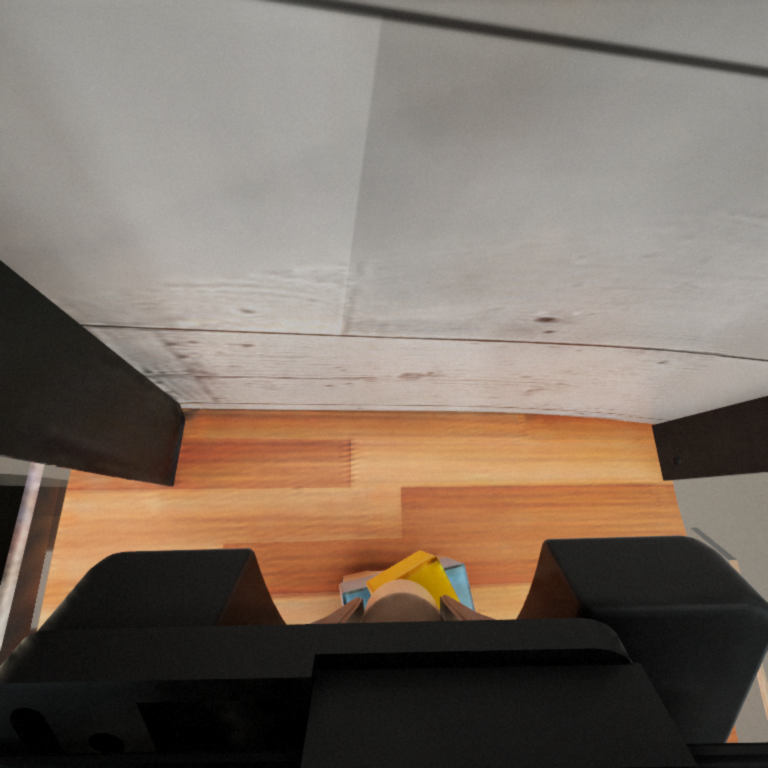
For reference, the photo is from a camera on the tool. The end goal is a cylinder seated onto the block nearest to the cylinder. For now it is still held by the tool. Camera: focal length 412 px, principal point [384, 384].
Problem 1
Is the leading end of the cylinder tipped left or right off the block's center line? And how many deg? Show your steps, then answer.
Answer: Leading end at [401, 621]
10 mm back along its center line: [401, 628]
If it were straight, that would be at [407, 628]
The difference has a component of 5.3 px left
At about 2.77 px/mm, that's 5.3 / 2.77 = 1.9 mm
Its rear end leans asin(1.9 / 10) = 11° that way, so its leading end points right
Answer: right, 11°
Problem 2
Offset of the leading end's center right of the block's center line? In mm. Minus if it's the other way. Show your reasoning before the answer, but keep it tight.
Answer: Leading end at [401, 621], block at [423, 609]
Gap along the axis ≈ 5.2 mm
Pushed straight on, it lands at [399, 617]
Its miss has a component of 24.1 px left
Scale that way ≈ 2.5 px/mm
Offset = 24.1 / 2.5 = 9.6 mm
Answer: -9.6
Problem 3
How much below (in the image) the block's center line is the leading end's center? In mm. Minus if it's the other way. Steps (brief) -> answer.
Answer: Leading end at [401, 621], block at [423, 609]
Gap along the axis ≈ 5.2 mm
Pushed straight on, it lands at [399, 617]
Its miss has a component of 7.4 px down in the image
Scale that way ≈ 2.86 px/mm
Offset = 7.4 / 2.86 = 2.6 mm
Answer: 2.6
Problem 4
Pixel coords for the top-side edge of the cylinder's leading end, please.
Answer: [401, 579]
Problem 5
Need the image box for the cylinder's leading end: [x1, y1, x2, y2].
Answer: [363, 579, 440, 666]
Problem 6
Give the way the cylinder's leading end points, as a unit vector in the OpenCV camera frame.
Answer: [0.04, 0.31, 0.95]
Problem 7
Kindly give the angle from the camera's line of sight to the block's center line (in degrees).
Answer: 18°
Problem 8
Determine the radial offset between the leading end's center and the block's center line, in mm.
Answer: 10.0 mm
